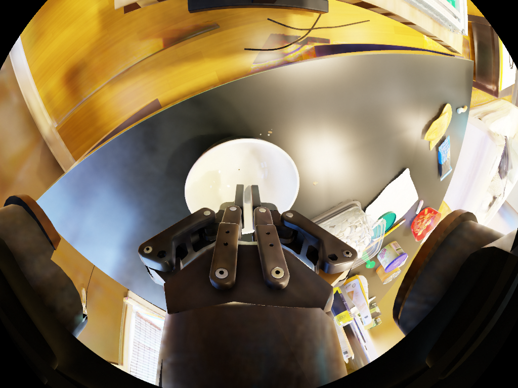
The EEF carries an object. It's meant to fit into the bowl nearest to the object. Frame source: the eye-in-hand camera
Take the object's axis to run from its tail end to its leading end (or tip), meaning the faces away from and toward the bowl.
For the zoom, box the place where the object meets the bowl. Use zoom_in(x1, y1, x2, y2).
zoom_in(130, 80, 360, 310)
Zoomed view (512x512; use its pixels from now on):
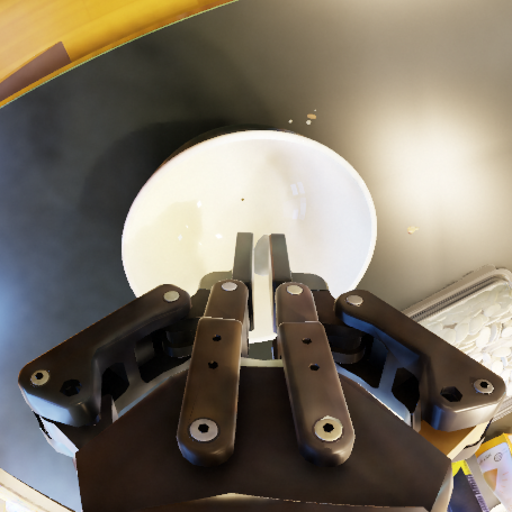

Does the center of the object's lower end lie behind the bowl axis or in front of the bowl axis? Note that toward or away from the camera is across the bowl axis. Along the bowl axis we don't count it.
in front

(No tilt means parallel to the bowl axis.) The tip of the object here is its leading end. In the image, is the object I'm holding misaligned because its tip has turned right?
Yes

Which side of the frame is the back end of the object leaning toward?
Left
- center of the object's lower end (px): [265, 253]
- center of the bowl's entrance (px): [253, 256]
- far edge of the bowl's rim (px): [276, 335]
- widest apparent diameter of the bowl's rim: 247 px
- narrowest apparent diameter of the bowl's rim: 197 px
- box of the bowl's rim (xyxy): [127, 139, 372, 341]
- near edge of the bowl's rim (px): [223, 144]
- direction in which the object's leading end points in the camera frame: [-0.13, -0.54, 0.83]
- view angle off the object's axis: 33°
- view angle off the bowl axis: 38°
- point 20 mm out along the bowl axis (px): [261, 286]
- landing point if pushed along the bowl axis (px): [261, 242]
